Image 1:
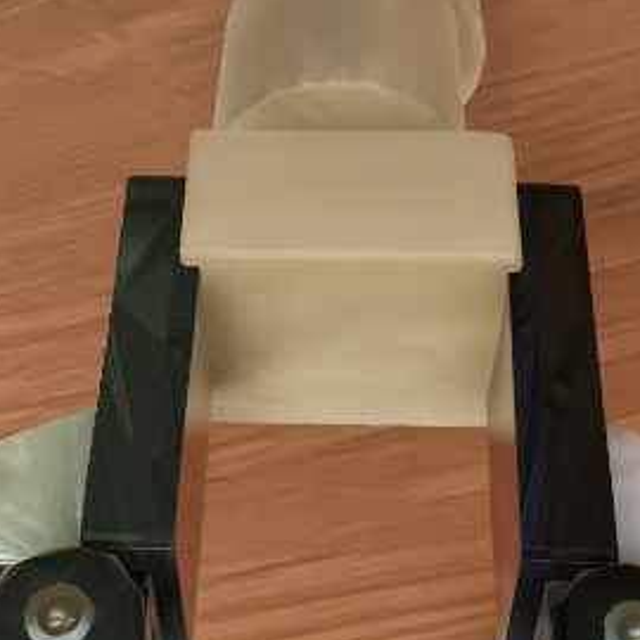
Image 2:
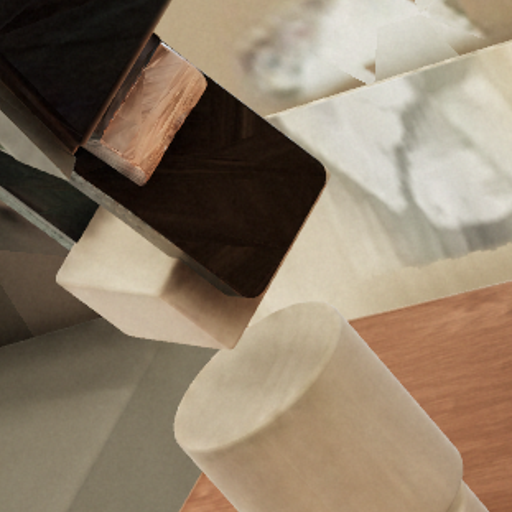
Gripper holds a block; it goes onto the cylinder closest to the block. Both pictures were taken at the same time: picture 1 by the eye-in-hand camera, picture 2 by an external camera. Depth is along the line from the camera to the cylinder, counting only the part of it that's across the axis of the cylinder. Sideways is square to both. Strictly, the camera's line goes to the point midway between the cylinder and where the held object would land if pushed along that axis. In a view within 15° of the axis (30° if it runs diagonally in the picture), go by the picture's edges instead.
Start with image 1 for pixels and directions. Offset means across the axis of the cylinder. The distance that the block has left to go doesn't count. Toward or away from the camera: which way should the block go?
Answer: Away from the camera

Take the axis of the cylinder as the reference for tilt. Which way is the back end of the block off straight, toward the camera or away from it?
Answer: Away from the camera, by 12°.

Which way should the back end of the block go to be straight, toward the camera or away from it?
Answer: Toward the camera, by 12°.

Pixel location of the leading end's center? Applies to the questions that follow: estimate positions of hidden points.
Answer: (353, 223)

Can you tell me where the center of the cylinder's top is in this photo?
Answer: (336, 187)

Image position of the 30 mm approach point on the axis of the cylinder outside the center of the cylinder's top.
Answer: (334, 390)

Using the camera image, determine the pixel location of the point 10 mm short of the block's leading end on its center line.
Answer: (352, 307)

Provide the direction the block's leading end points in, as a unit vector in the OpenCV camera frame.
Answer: [0.03, -0.76, 0.65]

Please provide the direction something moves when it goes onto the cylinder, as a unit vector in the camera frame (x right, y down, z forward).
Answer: [0.03, -0.62, 0.79]

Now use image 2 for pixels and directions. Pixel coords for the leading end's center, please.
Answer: (230, 254)

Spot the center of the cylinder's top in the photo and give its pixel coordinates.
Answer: (254, 372)

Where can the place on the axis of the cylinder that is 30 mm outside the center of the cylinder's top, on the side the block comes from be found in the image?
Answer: (122, 222)

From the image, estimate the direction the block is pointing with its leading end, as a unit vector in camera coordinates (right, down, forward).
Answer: [0.71, 0.52, 0.48]

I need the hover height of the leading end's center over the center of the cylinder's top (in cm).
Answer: 1.5

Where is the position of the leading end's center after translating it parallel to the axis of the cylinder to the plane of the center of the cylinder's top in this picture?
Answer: (297, 331)

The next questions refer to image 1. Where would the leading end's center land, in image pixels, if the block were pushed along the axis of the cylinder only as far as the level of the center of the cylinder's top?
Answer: (352, 128)
